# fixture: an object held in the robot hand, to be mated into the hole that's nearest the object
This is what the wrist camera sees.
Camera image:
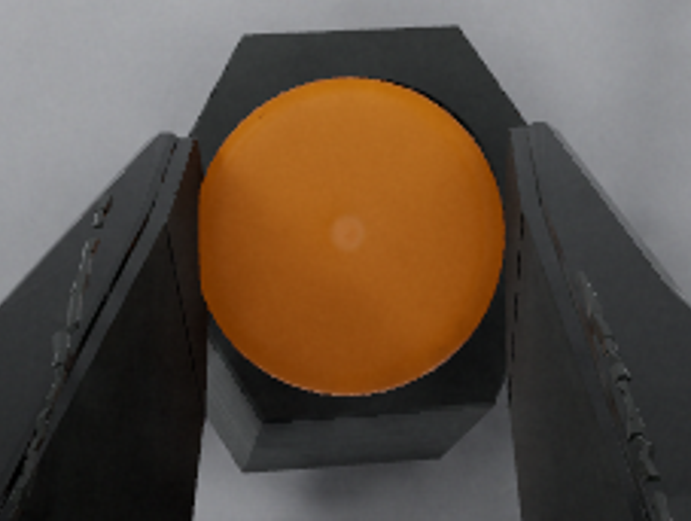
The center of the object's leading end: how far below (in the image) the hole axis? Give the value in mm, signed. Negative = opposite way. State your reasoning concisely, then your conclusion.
Lower end at (355,239), hole at (365,214)
Gap along the axis ≈ 14.6 mm
Pushed straight in, it lands at (337,280)
Its miss has a component of 67.3 px down in the image
Scale that way ≈ 12.89 px/mm
Offset = 67.3 / 12.89 = 5.2 mm
Answer: 5.2
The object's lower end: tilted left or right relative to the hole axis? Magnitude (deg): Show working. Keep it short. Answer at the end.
Lower end at (355,239)
10 mm back along its center line: (347,233)
If it were straight, that would be at (369,206)
The difference has a component of 20.7 px left
At about 14.97 px/mm, that's 20.7 / 14.97 = 1.4 mm
Its top leans asin(1.4 / 10) = 8° that way, so its lower end points right
Answer: Right, 8°
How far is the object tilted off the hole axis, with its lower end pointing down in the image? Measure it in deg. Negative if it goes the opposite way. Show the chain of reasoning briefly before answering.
Lower end at (355,239)
10 mm back along its center line: (347,233)
If it were straight, that would be at (369,206)
The difference has a component of 26.9 px down in the image
At about 14.94 px/mm, that's 26.9 / 14.94 = 1.8 mm
Its top leans asin(1.8 / 10) = 10° that way, so its lower end points up in the image
Answer: -10
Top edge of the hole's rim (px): (367,77)
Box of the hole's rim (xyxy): [223, 77, 504, 358]
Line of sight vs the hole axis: 14°
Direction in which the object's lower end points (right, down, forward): [0.00, 0.24, 0.97]
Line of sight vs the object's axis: 3°
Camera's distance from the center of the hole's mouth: 17.2 cm
